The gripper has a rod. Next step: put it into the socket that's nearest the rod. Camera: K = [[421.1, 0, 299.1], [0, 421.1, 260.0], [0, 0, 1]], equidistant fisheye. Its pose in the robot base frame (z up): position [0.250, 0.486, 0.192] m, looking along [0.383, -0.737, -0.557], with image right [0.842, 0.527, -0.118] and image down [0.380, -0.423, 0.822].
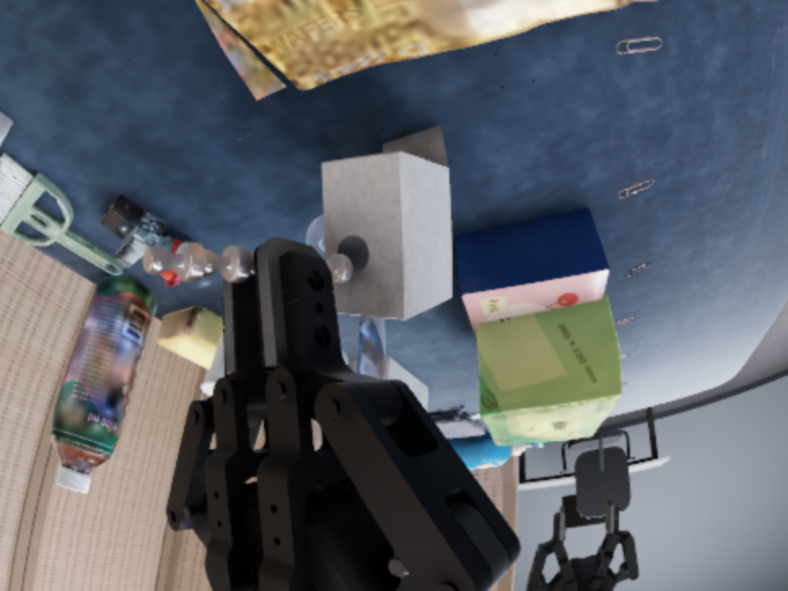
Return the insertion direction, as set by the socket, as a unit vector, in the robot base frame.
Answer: [0.80, -0.20, -0.57]
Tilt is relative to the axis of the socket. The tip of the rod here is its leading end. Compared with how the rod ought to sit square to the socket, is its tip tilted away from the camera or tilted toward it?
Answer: Toward it
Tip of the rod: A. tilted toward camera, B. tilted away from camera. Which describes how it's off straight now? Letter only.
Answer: A
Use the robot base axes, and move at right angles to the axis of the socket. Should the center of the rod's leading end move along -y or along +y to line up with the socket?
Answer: +y
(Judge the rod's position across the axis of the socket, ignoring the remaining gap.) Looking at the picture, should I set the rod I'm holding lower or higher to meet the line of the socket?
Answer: higher
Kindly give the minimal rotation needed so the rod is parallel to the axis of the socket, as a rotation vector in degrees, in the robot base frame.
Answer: [0, 9, -3]
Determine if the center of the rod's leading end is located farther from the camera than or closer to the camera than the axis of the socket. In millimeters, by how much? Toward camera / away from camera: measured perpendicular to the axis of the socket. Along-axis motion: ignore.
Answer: Farther, 4 mm
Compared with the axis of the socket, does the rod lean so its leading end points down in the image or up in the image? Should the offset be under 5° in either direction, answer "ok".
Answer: Down
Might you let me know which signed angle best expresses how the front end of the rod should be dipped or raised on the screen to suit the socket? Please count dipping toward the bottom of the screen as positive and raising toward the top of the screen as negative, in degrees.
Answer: -8°
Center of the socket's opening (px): (352, 253)
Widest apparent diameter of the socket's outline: 37 px
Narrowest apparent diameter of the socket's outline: 31 px
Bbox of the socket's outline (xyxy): [337, 235, 369, 272]
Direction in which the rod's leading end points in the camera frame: [0.72, 0.04, 0.70]
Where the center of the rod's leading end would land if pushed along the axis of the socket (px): (346, 268)
